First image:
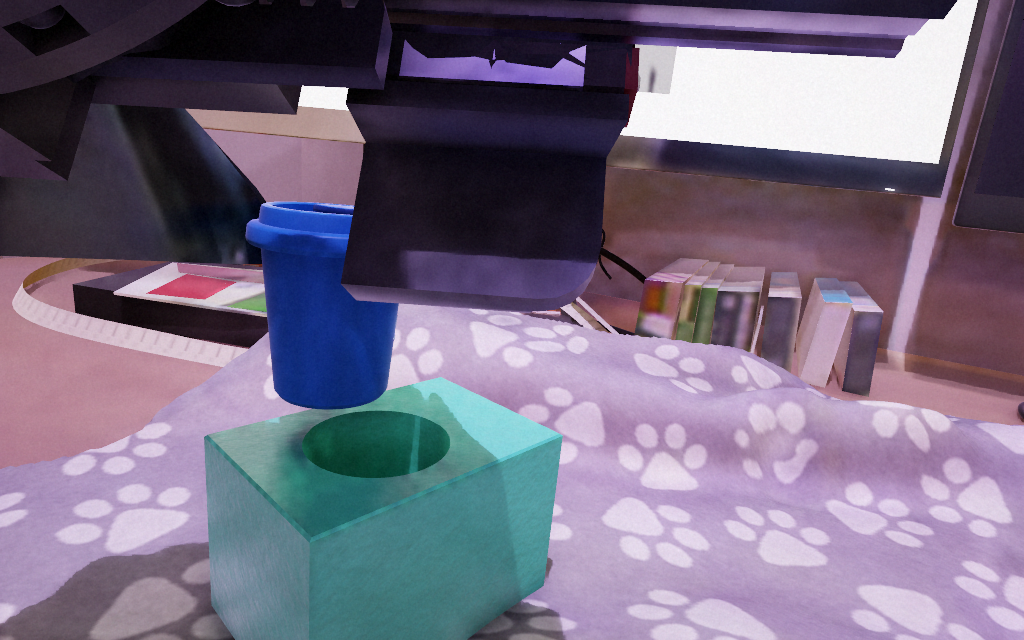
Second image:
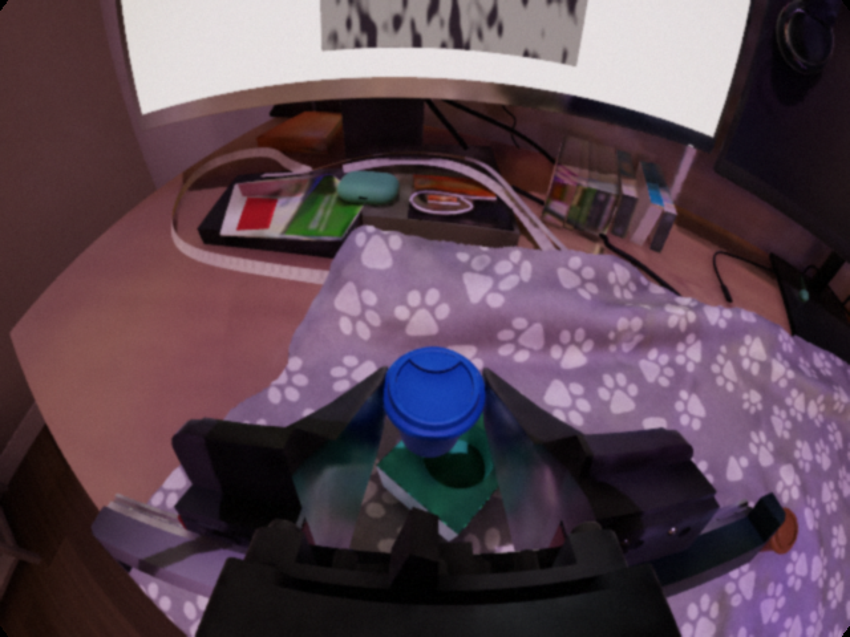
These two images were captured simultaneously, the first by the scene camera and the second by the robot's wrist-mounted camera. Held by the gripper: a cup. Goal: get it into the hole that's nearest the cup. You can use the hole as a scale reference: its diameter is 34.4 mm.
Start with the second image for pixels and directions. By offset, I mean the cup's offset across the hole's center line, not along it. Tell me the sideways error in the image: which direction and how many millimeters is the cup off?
Left, 15.9 mm
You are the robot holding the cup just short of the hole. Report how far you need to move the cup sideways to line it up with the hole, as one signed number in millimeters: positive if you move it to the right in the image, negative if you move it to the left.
+15.9 mm
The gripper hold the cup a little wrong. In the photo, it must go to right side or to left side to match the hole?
Right side
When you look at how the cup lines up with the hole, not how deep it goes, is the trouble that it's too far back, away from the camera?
Yes
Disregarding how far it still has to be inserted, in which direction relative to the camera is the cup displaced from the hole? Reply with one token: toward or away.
away
